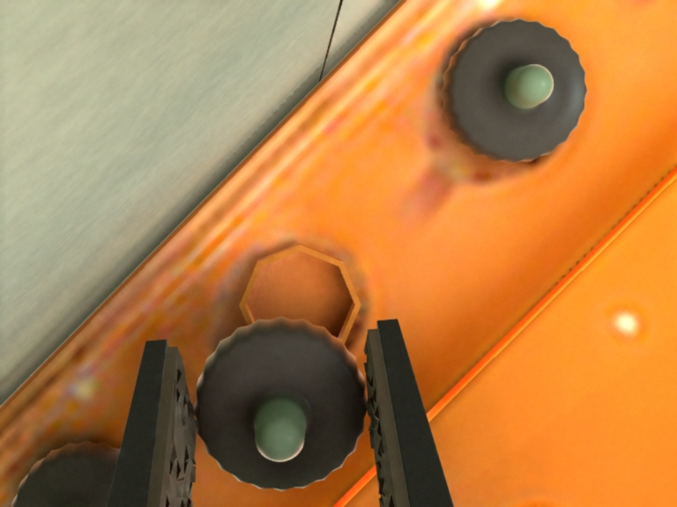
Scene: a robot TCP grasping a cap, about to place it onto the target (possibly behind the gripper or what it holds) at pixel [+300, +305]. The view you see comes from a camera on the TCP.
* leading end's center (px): (281, 396)
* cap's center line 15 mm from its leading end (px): (280, 424)
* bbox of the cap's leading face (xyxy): [196, 314, 365, 474]
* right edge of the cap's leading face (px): (365, 395)
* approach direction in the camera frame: [-0.06, -0.09, 0.99]
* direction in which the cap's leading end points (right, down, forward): [-0.05, -0.19, 0.98]

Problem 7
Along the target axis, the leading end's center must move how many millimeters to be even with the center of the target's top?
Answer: Can't tell exactly from nearly end-on: probably 27 to 48 mm. A look from the side would help.
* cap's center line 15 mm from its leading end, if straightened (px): (280, 416)
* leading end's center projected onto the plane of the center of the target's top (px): (283, 362)

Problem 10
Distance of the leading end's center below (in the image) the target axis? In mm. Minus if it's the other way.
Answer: 14.5

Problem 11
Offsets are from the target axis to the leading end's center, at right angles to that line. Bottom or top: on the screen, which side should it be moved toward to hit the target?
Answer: top

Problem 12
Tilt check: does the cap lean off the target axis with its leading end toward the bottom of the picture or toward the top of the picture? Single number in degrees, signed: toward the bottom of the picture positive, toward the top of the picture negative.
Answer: -6

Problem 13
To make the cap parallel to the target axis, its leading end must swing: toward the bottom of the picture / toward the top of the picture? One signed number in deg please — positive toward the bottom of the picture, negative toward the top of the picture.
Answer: 6
